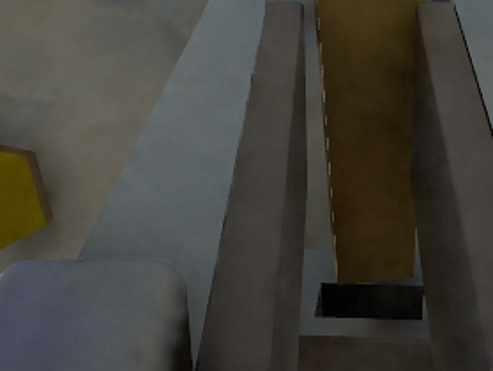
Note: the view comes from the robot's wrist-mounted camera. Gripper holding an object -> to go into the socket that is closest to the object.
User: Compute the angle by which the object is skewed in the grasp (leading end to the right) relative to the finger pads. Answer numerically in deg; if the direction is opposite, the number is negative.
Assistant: 1
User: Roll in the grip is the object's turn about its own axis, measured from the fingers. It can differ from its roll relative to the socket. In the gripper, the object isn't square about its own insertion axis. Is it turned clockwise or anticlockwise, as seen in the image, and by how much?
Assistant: anticlockwise, 8°
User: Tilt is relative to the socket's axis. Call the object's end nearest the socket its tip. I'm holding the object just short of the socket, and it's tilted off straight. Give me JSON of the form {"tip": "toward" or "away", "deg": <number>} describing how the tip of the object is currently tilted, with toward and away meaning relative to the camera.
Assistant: {"tip": "away", "deg": 11}
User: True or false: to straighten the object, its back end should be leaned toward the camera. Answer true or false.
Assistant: false
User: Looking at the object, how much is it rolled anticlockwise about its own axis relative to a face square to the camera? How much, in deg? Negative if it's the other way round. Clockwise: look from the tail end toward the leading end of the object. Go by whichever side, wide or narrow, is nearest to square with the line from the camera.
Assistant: 9
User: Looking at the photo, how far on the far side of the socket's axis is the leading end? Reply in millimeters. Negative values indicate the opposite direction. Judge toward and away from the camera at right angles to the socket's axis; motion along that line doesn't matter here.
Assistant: 4.4
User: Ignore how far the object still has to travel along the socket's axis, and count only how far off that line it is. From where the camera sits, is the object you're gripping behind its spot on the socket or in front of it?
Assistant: Behind
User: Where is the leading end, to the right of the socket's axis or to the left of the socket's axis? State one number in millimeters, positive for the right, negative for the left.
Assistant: 0.4
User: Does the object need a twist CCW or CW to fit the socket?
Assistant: It needs a 14° twist CW.
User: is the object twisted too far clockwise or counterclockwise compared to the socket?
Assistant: counterclockwise
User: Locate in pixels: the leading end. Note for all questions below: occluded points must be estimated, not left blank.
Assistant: [373, 269]
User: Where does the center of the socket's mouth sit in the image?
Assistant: [370, 301]
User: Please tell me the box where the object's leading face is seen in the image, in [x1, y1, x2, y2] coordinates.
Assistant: [333, 252, 413, 287]
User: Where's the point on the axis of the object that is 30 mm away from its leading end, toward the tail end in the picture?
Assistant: [370, 28]
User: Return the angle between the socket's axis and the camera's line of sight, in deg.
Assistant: 52°
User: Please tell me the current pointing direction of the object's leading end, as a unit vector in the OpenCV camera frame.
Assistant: [0.01, 0.78, 0.62]
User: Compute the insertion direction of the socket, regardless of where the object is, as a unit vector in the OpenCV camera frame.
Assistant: [0.02, 0.89, 0.46]
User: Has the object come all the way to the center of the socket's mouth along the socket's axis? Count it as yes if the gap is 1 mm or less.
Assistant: Yes
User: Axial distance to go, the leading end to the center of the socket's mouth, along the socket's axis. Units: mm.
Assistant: 0.6 mm
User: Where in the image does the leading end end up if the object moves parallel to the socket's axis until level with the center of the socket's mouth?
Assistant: [373, 274]
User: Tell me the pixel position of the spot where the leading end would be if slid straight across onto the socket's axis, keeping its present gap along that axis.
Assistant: [369, 295]
